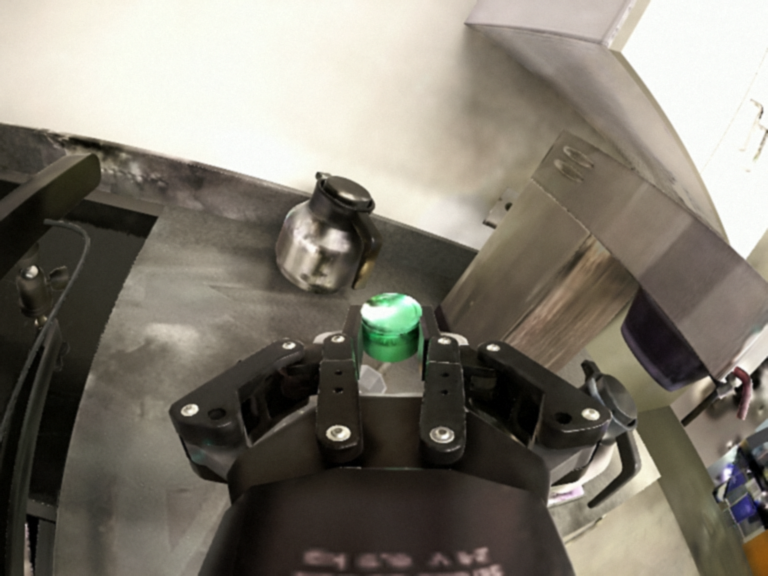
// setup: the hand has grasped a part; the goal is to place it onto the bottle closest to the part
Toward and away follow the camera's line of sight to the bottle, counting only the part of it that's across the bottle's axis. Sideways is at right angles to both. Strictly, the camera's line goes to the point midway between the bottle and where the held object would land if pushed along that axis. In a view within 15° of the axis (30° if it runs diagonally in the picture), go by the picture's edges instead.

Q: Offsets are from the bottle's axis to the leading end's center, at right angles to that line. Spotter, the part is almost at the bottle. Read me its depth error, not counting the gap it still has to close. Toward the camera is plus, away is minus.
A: -3.8 mm
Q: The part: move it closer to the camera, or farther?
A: Closer
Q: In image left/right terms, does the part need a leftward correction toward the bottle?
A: No
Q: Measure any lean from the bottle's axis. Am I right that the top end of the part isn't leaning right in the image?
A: Yes
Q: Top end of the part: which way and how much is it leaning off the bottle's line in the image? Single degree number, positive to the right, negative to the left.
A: -25°
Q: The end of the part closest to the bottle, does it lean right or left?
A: It leans right.
